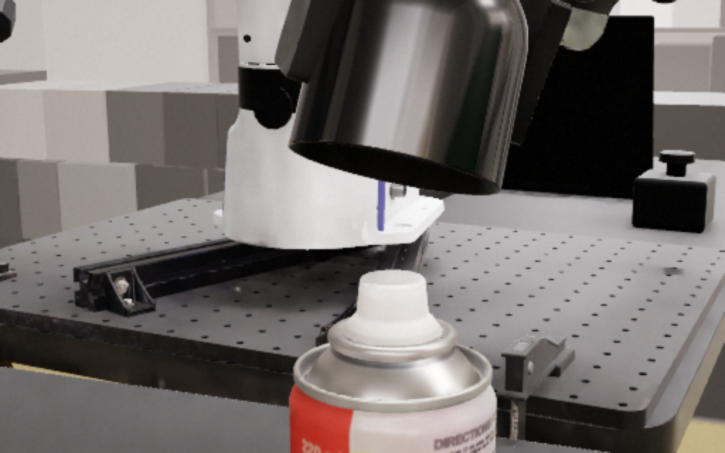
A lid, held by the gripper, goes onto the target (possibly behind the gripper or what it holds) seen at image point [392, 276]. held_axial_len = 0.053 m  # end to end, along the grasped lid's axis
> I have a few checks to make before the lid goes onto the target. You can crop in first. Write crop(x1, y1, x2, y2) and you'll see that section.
crop(250, 0, 640, 390)
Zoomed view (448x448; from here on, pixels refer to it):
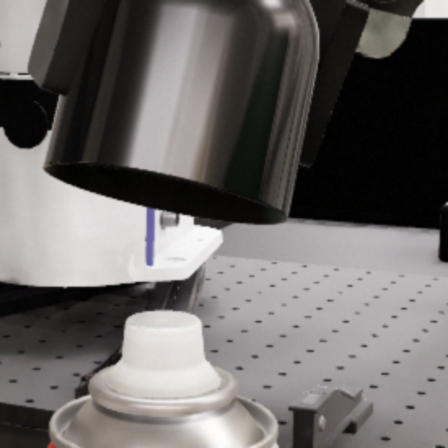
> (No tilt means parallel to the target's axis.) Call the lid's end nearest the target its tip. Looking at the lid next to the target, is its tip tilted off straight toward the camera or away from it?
Its tip is tilted off toward the camera.
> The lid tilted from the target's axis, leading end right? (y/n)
no
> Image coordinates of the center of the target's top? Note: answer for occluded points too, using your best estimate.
(162, 318)
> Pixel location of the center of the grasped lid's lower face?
(164, 195)
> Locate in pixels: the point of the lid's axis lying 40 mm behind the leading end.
(203, 15)
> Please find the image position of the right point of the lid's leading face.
(286, 221)
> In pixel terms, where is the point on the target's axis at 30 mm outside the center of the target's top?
(162, 181)
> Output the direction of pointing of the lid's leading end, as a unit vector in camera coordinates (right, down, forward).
[-0.21, 0.97, -0.08]
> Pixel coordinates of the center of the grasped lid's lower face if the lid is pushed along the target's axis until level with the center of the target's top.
(164, 318)
